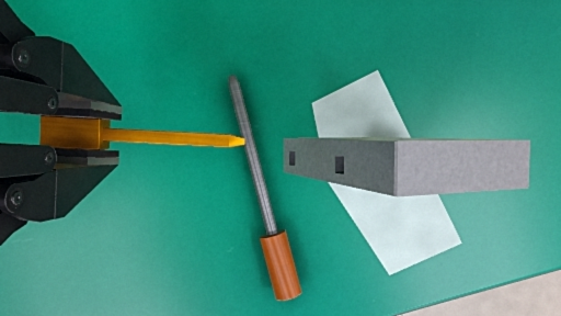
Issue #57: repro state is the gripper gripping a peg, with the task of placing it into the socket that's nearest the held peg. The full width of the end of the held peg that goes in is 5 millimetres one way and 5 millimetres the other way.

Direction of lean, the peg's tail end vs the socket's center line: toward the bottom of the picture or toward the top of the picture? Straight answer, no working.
up
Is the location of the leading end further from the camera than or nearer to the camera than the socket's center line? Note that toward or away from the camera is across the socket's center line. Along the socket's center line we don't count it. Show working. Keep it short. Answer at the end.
Leading end at [245, 141], socket at [292, 158]
Gap along the axis ≈ 18.1 mm
Pushed straight in, it lands at [287, 141]
Its miss has a component of 4.8 px further from the camera
Scale that way ≈ 0.99 px/mm
Offset = 4.8 / 0.99 = 4.8 mm
=> further
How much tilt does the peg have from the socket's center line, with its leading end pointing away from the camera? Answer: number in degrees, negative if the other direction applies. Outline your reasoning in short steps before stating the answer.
If it were straight, the peg would be seen about 72° from end-on
It's seen about 92° from end-on
Its tail end leans 92 - 72 = 20° further from the camera, so its leading end points nearer to the camera
=> -20
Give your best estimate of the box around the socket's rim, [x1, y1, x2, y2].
[289, 150, 295, 166]
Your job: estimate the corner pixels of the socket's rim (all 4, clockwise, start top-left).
[289, 150], [295, 151], [295, 166], [289, 165]
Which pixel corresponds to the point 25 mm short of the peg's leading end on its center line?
[180, 138]
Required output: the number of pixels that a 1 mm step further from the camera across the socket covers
1.0
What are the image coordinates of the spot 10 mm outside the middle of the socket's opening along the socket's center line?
[268, 158]
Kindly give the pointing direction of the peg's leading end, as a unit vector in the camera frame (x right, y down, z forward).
[1.00, 0.05, 0.06]
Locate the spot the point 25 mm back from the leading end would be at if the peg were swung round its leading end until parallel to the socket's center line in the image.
[180, 141]
